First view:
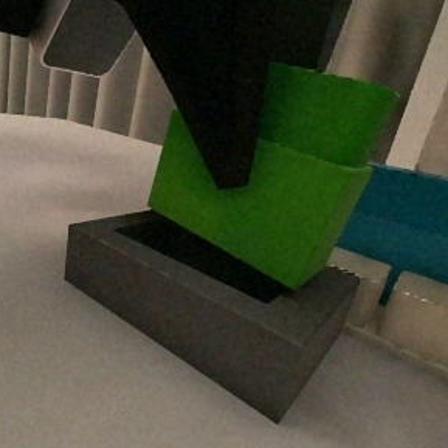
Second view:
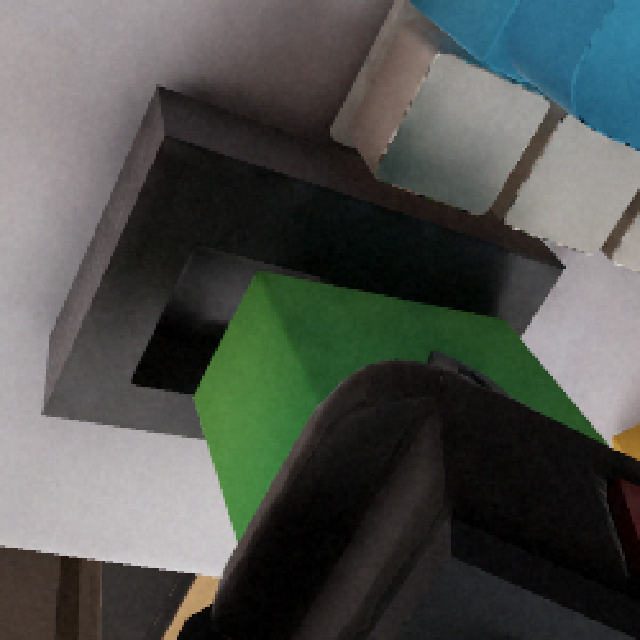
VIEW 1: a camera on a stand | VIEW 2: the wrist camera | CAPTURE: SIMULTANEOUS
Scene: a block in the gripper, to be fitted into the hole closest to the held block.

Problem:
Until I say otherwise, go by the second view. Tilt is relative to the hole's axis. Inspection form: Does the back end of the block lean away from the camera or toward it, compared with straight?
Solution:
The back end leans 5° away from the camera.

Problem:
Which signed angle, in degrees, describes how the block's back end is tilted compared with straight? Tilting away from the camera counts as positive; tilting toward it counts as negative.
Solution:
+5°

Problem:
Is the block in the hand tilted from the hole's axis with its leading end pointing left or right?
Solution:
left

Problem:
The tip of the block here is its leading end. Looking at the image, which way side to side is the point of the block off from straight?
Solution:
Left

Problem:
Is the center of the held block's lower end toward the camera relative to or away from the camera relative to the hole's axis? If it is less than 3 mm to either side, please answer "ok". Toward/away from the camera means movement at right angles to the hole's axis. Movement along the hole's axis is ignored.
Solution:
ok

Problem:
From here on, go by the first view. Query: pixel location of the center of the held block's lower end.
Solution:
[231, 235]

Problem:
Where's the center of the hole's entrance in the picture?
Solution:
[204, 251]

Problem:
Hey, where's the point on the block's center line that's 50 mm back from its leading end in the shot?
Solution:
[283, 97]

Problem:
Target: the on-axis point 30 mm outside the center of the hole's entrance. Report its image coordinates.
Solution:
[221, 172]

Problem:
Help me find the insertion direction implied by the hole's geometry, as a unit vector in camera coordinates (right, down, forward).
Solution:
[-0.15, 0.94, 0.31]

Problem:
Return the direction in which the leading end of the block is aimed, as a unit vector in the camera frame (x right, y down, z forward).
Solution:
[-0.25, 0.89, 0.38]

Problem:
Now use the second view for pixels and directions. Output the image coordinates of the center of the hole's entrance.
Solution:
[313, 349]

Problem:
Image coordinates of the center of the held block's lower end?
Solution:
[362, 355]

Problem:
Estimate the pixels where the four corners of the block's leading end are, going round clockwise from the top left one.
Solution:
[256, 269], [506, 319], [442, 421], [190, 398]

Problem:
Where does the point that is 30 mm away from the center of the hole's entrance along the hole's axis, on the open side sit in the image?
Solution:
[351, 457]

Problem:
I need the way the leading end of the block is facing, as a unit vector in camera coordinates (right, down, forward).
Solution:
[-0.41, -0.47, 0.78]

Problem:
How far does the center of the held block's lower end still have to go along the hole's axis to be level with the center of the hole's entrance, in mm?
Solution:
7.5 mm

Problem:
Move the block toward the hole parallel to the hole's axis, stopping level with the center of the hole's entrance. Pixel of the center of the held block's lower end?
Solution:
[352, 332]

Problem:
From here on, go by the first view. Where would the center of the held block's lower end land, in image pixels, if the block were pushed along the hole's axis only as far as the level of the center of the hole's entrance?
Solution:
[226, 253]
